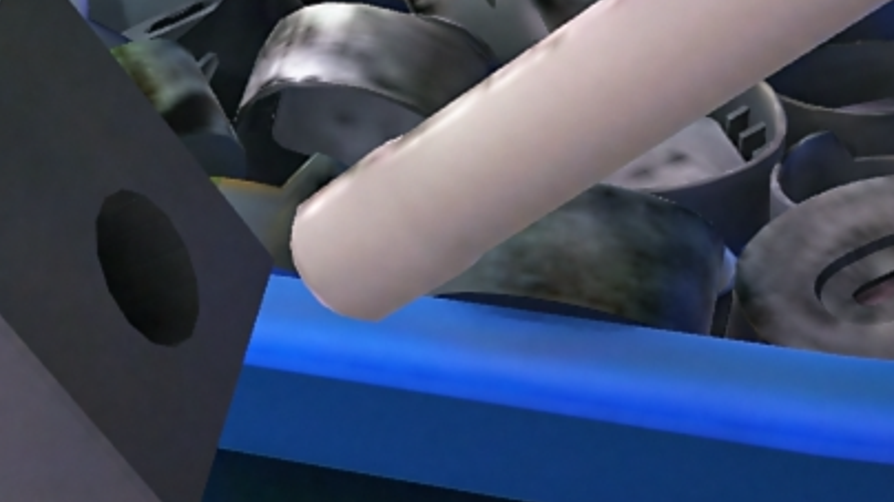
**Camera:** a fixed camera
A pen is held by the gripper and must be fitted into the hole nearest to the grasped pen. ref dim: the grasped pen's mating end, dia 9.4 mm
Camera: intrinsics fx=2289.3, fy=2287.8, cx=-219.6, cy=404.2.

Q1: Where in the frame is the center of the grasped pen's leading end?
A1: [328, 269]
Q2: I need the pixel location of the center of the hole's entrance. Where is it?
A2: [148, 267]
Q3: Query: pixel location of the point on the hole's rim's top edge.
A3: [117, 189]
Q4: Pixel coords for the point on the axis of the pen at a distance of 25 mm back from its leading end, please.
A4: [657, 54]
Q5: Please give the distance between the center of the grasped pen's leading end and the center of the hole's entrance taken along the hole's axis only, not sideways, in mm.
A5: 11.2 mm
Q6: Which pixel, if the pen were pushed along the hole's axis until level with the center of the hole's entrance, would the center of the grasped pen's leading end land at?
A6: [186, 324]
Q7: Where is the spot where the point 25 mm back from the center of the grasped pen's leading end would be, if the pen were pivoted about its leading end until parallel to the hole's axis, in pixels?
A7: [706, 123]
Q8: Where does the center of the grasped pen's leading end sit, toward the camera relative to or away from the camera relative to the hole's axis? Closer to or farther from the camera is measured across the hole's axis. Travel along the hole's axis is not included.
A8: Away
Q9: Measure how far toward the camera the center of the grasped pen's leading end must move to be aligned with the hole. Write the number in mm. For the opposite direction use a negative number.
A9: 1.7
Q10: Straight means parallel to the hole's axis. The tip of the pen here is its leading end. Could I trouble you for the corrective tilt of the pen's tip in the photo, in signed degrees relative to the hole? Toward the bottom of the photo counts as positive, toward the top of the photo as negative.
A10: -11°
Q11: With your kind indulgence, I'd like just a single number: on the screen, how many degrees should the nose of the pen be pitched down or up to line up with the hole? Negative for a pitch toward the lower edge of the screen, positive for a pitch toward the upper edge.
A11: +11°
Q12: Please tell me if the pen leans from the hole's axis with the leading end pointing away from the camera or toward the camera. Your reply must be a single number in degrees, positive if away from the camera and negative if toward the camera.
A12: 4
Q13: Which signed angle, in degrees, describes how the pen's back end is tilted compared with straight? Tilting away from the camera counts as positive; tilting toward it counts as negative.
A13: -4°
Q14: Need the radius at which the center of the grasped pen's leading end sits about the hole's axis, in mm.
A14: 4.8 mm
